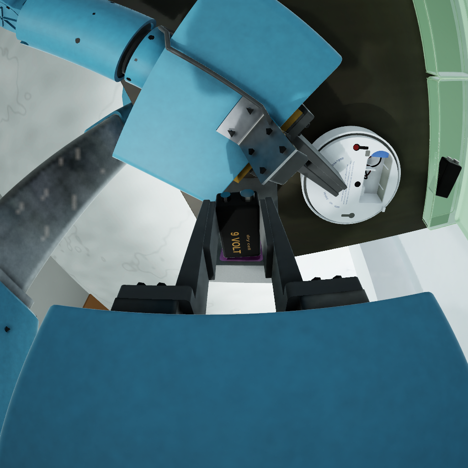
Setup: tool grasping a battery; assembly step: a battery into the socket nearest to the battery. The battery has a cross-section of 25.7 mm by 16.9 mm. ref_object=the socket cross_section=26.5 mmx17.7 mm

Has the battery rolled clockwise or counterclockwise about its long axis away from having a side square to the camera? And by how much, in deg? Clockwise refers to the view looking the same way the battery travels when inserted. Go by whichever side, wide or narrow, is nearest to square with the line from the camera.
clockwise, 3°
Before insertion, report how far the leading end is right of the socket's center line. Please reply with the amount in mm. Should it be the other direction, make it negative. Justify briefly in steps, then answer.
Leading end at (241,249), socket at (242,250)
Gap along the axis ≈ 1.5 mm
Pushed straight in, it lands at (242,250)
Its miss has a component of 0.1 px right
Scale that way ≈ 1.4 px/mm
Offset = 0.1 / 1.4 = 0.1 mm
So: +0.1
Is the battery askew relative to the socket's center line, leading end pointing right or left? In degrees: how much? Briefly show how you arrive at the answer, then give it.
Leading end at (241,249)
30 mm back along its center line: (238,217)
If it were straight, that would be at (237,215)
The difference has a component of 1.3 px right
At about 1.6 px/mm, that's 1.3 / 1.6 = 0.8 mm
Its back end leans asin(0.8 / 30) = 2° that way, so its leading end points left
So: left, 2°
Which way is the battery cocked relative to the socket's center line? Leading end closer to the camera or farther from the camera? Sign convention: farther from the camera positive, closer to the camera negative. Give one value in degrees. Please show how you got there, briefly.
Leading end at (241,249)
30 mm back along its center line: (238,217)
If it were straight, that would be at (237,215)
The difference has a component of 1.8 px closer to the camera
At about 0.96 px/mm, that's 1.8 / 0.96 = 1.9 mm
Its back end leans asin(1.9 / 30) = 4° that way, so its leading end points farther from the camera
So: +4
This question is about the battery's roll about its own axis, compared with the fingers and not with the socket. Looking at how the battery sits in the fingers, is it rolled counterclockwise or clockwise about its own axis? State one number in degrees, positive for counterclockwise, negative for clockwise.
0
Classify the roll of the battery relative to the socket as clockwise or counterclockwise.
counterclockwise
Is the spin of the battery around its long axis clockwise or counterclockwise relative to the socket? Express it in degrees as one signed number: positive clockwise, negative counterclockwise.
-7
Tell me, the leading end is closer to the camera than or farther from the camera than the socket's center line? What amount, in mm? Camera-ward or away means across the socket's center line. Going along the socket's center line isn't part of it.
0.0 mm
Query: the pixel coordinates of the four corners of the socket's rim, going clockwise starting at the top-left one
(225,242), (261,241), (260,259), (221,259)
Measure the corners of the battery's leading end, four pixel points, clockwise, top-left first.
(224,241), (258,239), (260,256), (223,259)
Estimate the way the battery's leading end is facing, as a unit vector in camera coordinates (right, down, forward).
[0.09, 0.71, 0.70]
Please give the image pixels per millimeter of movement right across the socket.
1.4
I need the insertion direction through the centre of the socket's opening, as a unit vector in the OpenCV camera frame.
[0.12, 0.74, 0.66]
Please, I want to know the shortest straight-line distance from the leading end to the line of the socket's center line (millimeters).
0.1 mm
